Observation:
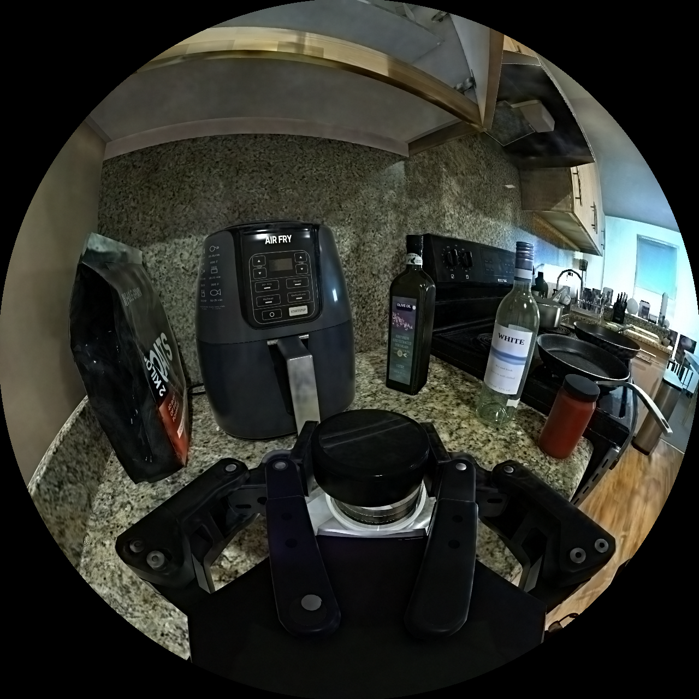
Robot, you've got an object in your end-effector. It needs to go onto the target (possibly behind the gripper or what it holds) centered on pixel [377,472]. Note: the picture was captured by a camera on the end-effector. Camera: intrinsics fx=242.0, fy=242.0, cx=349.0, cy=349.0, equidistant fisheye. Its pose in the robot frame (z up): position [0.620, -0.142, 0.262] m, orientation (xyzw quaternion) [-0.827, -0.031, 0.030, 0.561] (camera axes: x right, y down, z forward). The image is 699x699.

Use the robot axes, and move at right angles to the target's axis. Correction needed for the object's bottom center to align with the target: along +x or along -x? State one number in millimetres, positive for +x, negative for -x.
4.7

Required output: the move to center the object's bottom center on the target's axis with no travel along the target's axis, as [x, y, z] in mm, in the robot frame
[4.7, 0.4, 0.0]

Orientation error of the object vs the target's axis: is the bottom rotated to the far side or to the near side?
Near side

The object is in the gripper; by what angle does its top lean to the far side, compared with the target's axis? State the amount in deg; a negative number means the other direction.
7.8
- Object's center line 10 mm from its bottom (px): (369, 451)

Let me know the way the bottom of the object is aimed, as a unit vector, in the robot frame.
[0.00, -0.14, -0.99]
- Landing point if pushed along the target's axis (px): (368, 473)

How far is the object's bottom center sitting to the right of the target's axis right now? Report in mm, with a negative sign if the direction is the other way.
-4.7
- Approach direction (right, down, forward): [0.02, 0.93, 0.37]
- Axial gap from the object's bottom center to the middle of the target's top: 5.4 mm
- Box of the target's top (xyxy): [329, 441, 424, 512]
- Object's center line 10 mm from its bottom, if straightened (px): (369, 452)
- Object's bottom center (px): (368, 466)

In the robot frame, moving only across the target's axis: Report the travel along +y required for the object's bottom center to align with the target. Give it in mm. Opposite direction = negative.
0.4
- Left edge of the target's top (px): (330, 469)

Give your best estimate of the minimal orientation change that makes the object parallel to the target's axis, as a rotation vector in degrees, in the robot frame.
[8, 0, 0]
